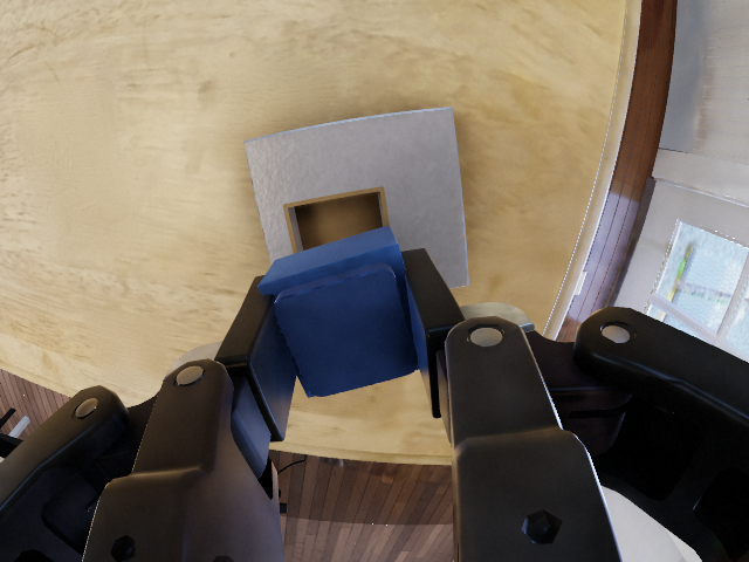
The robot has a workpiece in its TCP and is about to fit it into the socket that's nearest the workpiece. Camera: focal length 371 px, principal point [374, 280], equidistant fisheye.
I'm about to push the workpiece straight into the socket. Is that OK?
No. Roll the workpiece 7 deg clockwise, as seen from its tail end. Move the workpiece 2.1 mm left and 4.2 mm towards the camera. Then push it straight in.
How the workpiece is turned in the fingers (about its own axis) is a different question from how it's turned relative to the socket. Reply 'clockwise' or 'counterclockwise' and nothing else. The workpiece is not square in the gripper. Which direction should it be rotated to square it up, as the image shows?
clockwise
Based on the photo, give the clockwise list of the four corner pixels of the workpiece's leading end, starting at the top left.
[273, 259], [389, 224], [418, 329], [313, 358]
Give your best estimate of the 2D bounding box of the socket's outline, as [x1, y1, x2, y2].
[287, 191, 392, 292]
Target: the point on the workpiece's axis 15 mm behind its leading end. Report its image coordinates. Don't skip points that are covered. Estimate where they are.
[348, 321]
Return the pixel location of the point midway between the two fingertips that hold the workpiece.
[347, 297]
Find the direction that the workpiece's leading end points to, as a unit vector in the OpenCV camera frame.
[-0.06, -0.35, 0.94]
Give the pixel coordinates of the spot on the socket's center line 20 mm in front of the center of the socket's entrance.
[341, 260]
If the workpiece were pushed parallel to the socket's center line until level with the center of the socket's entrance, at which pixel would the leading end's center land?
[347, 254]
